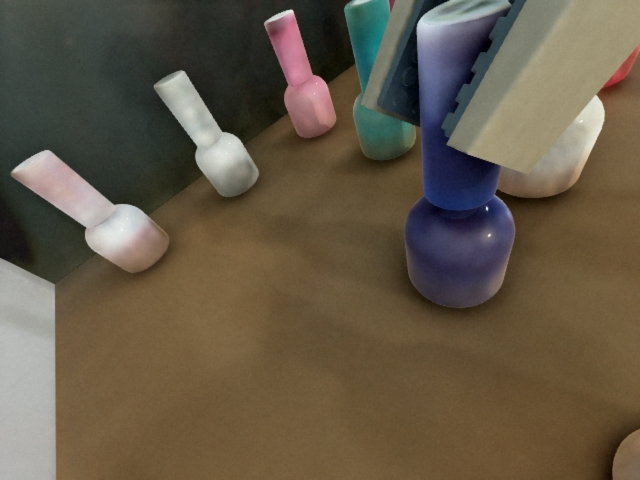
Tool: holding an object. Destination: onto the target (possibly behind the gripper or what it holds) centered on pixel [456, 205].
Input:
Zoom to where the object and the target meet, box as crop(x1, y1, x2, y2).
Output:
crop(230, 0, 620, 390)
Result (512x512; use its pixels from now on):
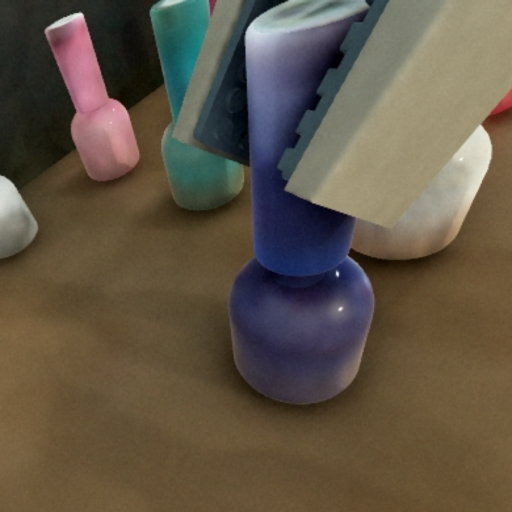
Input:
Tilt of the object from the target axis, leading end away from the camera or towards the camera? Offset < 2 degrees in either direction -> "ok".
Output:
ok
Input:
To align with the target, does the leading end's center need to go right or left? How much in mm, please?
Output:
Left, 0.1 mm
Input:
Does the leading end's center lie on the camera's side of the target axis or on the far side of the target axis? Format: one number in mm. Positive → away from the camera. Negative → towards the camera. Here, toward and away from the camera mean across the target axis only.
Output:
+0.6
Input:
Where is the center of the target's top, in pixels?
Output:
(297, 269)
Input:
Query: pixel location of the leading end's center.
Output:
(299, 248)
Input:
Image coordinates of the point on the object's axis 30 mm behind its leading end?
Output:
(313, 76)
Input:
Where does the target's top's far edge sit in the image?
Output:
(299, 240)
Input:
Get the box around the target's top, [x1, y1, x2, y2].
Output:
[250, 240, 349, 303]
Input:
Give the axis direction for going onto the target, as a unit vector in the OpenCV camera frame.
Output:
[0.32, 0.62, 0.72]
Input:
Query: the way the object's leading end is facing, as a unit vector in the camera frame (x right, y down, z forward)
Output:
[0.30, 0.63, 0.71]
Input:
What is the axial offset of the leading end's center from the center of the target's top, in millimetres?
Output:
5.4 mm
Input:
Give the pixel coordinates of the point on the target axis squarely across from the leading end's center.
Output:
(298, 250)
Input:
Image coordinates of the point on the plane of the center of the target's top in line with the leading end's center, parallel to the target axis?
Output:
(298, 267)
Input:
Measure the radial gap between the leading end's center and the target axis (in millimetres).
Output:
0.6 mm
